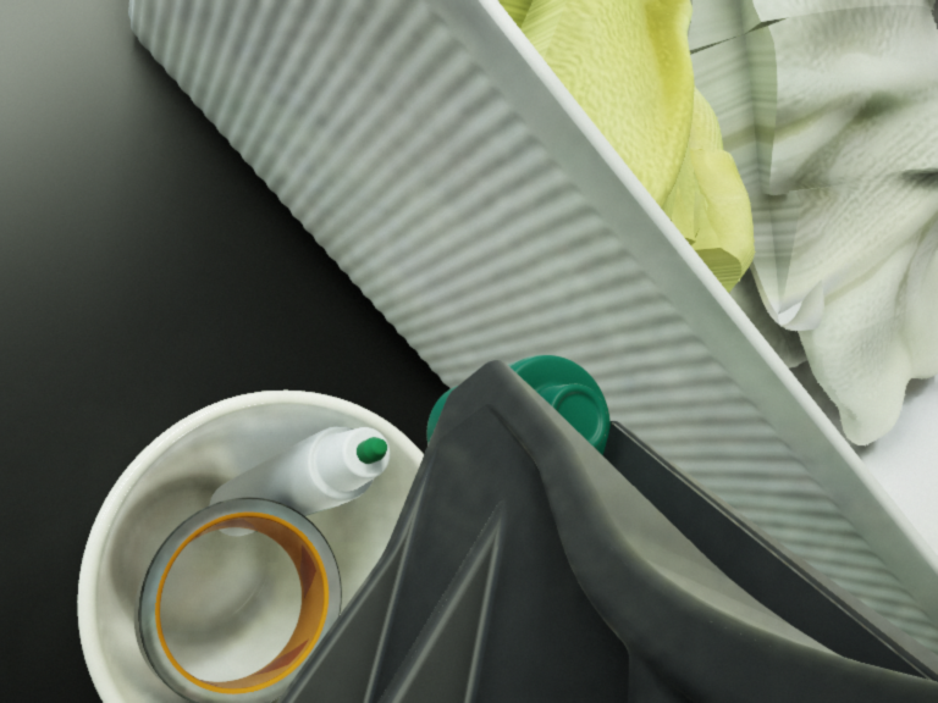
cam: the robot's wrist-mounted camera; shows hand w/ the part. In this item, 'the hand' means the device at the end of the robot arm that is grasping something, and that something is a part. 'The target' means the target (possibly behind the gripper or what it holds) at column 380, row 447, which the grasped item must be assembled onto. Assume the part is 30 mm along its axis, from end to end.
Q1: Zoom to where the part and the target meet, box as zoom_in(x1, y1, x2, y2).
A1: zoom_in(300, 320, 560, 580)
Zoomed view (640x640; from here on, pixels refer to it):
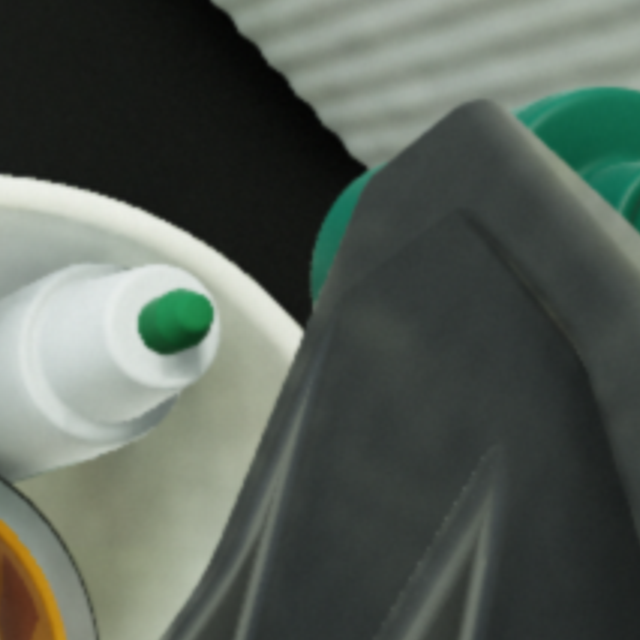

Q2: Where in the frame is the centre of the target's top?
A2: (197, 314)

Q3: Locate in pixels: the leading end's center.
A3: (424, 284)

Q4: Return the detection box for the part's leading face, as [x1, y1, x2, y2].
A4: [307, 157, 534, 415]

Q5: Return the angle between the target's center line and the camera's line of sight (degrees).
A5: 22

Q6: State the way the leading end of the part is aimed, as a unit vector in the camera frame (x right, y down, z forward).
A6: [-0.46, 0.18, 0.87]

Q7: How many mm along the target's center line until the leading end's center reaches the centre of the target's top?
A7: 43.4 mm

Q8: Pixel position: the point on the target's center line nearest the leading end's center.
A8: (444, 270)

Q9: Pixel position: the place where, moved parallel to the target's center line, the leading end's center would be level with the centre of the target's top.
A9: (179, 325)

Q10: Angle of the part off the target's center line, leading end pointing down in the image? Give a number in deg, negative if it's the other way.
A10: 1

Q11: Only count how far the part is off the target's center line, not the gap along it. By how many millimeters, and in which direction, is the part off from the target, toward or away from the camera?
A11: 1.7 mm toward the camera

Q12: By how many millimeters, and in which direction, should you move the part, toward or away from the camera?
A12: 1.7 mm away from the camera
